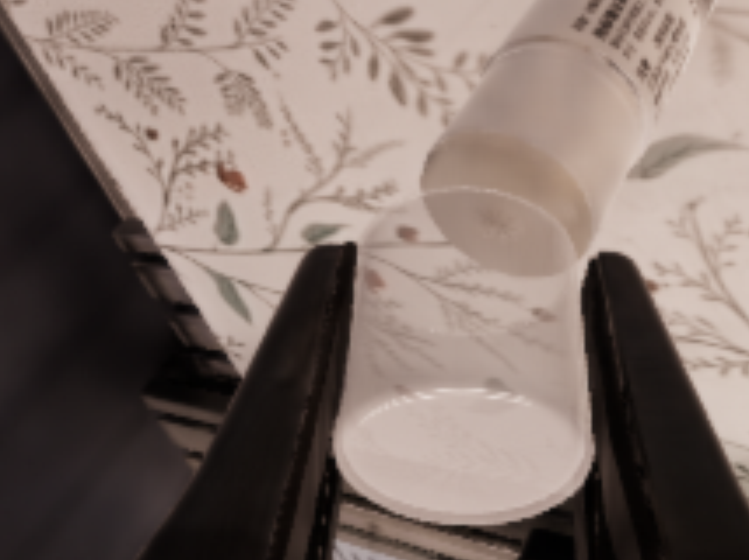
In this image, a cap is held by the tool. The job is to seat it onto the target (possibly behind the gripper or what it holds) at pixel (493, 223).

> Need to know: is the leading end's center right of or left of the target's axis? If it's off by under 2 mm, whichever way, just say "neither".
neither
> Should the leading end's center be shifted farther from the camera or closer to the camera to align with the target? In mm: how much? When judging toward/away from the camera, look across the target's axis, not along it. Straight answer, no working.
0.4 mm closer
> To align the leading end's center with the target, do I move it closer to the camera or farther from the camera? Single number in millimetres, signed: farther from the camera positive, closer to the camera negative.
-0.4
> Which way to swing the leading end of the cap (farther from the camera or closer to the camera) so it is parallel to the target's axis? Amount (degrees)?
9 degrees closer
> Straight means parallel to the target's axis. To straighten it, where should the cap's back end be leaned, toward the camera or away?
It should be leaned away from the camera.
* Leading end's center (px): (464, 266)
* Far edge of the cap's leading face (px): (431, 331)
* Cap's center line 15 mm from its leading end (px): (463, 374)
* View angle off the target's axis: 49 degrees
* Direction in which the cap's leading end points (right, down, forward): [0.05, -0.64, 0.77]
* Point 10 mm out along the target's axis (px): (459, 279)
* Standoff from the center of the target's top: 7.7 mm
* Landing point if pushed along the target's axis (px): (490, 223)
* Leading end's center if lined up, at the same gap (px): (467, 266)
